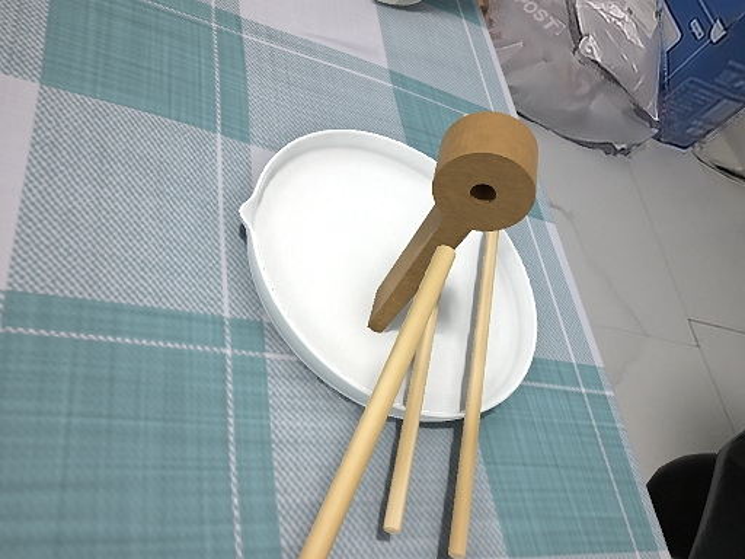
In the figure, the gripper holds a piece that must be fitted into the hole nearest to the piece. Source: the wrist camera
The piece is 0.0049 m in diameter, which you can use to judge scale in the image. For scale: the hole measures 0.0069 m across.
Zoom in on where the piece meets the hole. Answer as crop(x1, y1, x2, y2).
crop(330, 140, 570, 380)
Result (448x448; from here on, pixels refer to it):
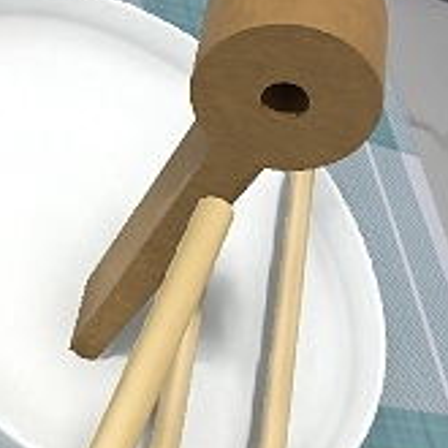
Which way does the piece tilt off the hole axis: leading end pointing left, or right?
Right
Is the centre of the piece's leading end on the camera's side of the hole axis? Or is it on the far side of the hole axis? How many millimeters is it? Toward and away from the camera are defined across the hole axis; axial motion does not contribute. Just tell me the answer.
3.1 mm to the camera's side
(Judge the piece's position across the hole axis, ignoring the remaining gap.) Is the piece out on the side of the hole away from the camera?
No
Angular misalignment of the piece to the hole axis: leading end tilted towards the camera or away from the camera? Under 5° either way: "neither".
Towards
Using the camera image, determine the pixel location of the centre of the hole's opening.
(284, 101)
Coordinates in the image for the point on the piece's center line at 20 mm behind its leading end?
(161, 336)
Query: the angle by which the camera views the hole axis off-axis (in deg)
39.9
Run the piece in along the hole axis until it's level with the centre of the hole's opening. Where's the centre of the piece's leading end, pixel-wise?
(240, 77)
